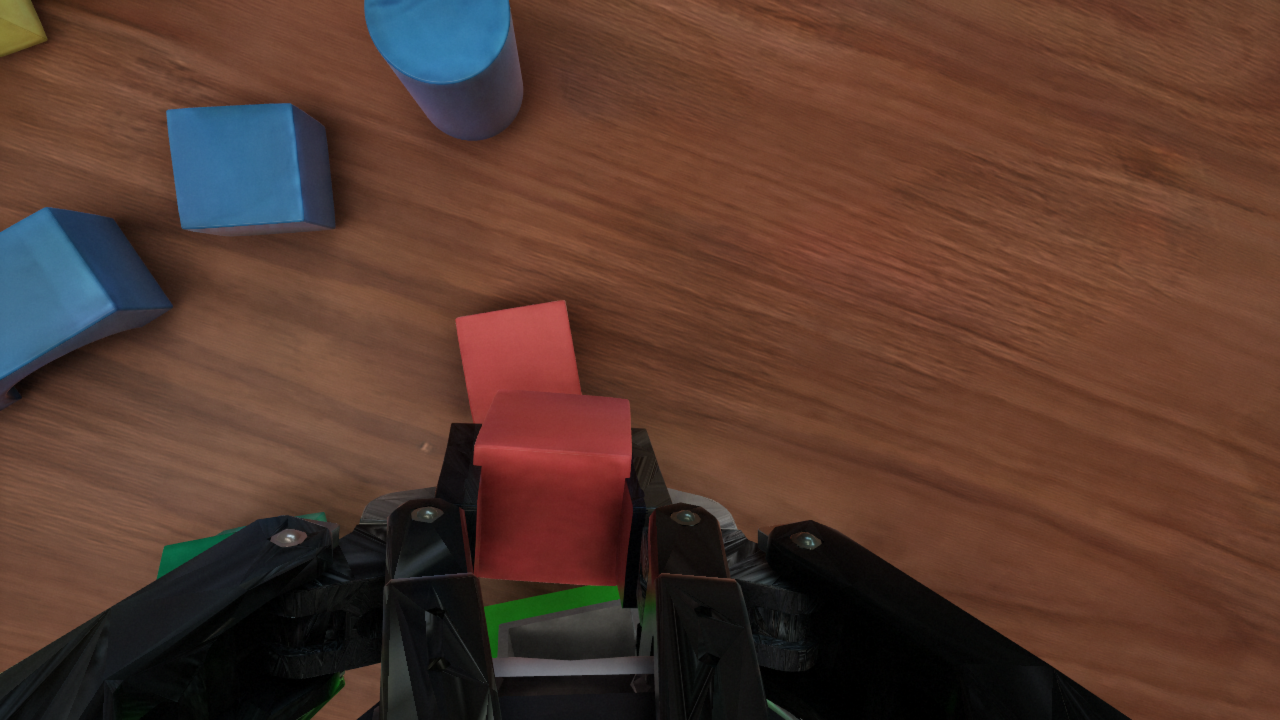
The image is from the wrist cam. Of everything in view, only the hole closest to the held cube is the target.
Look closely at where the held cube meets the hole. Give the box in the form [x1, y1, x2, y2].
[440, 300, 860, 720]
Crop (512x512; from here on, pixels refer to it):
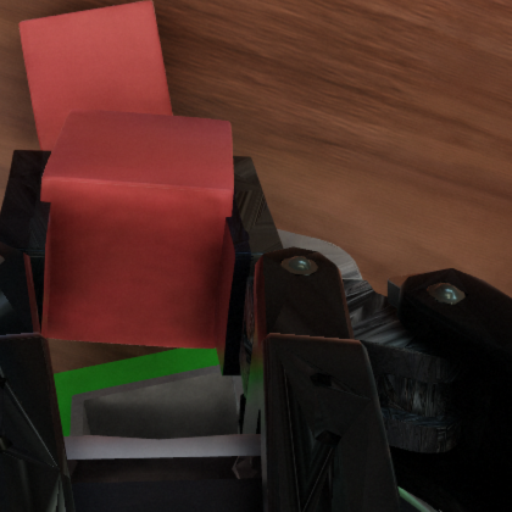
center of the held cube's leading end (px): [134, 295]
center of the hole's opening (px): [162, 435]
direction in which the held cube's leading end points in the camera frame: [-0.09, 0.95, 0.31]
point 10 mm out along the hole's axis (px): [153, 389]
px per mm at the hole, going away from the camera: 3.5
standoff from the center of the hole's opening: 30.8 mm
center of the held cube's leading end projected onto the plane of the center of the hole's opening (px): [162, 440]
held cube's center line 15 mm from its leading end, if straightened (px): [119, 218]
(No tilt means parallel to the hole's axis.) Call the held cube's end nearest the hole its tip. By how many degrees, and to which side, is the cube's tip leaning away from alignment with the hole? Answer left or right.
13 degrees, left
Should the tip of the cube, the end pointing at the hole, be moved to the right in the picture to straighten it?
Yes
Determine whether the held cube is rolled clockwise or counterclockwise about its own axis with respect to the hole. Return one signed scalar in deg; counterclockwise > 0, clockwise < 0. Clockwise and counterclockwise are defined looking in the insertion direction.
-7
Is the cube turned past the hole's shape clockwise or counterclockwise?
clockwise
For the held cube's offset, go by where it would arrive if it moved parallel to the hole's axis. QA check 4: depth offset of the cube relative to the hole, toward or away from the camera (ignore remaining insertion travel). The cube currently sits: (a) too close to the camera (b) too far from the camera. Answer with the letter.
a
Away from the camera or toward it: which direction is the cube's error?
Toward the camera.
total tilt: 13°
